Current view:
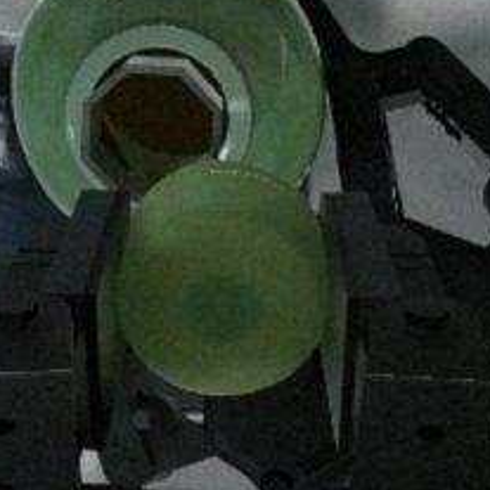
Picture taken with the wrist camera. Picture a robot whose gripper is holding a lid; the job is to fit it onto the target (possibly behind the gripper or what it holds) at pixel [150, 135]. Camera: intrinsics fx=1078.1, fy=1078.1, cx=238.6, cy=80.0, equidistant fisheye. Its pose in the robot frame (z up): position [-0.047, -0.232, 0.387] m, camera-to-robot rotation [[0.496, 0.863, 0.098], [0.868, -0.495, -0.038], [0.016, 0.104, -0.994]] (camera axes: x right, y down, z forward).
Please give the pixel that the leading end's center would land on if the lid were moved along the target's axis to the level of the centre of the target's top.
(224,227)
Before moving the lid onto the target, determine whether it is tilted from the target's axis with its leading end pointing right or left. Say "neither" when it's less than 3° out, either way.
neither
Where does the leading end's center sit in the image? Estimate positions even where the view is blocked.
(224,251)
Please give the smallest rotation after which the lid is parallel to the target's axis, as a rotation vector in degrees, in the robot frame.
[-6, -8, 0]
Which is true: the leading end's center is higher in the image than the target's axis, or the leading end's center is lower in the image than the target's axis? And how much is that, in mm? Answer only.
Lower, 15 mm
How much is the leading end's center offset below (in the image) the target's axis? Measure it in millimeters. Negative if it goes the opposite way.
15
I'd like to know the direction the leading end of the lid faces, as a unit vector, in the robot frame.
[-0.15, 0.10, -0.98]
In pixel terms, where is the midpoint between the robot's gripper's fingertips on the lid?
(224,270)
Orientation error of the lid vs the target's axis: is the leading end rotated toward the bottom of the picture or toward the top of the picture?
Up
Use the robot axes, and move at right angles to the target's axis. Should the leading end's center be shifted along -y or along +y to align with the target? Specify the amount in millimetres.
-y, 3 mm
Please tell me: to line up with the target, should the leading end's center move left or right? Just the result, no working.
Left
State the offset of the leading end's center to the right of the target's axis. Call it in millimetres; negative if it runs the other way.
12
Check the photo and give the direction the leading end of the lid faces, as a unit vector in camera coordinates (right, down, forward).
[0.00, -0.28, 0.96]
